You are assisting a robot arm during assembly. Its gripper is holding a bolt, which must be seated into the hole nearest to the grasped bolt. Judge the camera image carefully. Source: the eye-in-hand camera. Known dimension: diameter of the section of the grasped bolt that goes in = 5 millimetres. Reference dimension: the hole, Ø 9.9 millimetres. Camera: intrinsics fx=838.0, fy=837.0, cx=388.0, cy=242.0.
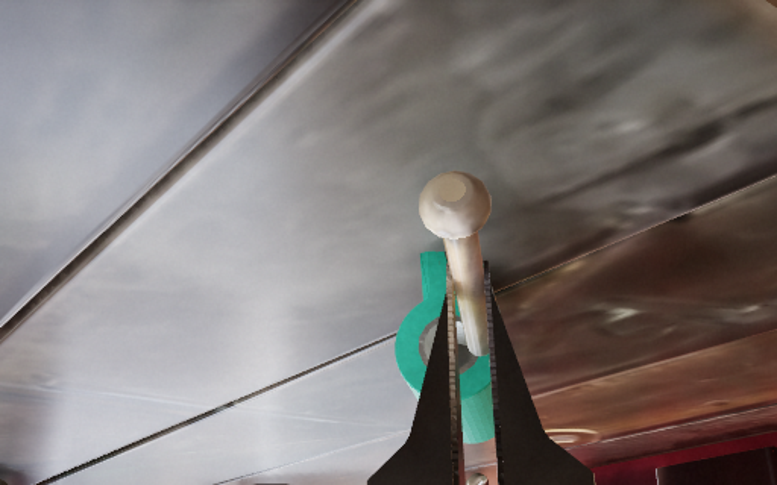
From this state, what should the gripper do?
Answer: Tilt the bolt's tail end 2° left and 3° toward the camera, pivoting on its leading end. Move the bolt 6 mm left and 3 mm away from the camera. Then slide it straight in.
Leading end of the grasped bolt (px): (480, 344)
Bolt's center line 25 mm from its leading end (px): (470, 287)
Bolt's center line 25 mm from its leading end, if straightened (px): (466, 296)
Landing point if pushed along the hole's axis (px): (482, 350)
